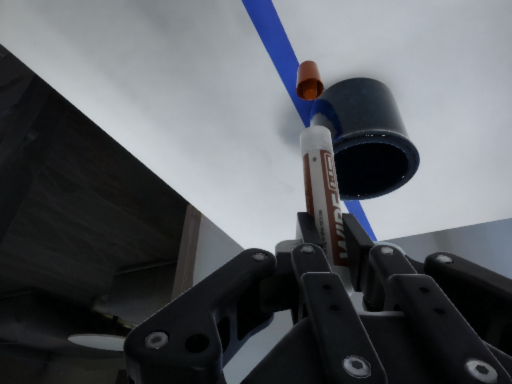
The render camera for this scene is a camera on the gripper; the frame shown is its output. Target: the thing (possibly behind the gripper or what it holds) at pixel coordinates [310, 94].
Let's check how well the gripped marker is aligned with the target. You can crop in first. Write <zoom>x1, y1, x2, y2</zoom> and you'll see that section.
<zoom>210, 30, 380, 200</zoom>
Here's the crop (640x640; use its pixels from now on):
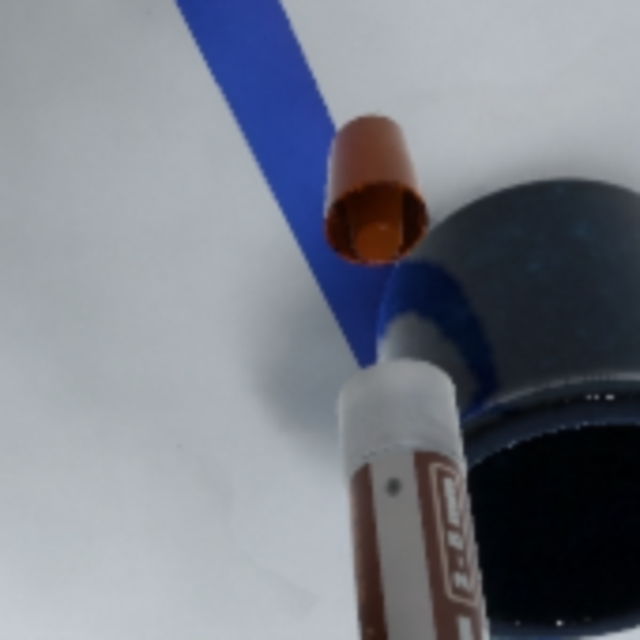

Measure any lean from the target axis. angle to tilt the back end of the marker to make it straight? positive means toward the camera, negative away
+5°

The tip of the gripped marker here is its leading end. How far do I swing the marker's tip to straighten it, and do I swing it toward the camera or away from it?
5°, away from the camera

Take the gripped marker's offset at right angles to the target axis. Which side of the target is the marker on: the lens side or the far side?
the lens side

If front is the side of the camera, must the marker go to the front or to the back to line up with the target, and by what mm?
To the back, 5 mm.

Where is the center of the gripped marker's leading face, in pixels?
(395,397)

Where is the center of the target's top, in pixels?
(377,244)

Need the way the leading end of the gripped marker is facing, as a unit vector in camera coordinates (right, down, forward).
[0.00, -0.86, 0.51]

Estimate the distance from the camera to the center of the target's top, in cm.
23.3 cm

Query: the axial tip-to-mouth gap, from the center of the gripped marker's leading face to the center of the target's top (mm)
43 mm

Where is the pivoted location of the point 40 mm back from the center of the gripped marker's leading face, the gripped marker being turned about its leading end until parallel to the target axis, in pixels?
(416,606)

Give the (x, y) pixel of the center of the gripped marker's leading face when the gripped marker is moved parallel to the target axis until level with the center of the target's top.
(377,222)

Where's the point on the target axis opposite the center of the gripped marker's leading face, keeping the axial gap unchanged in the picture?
(395,419)
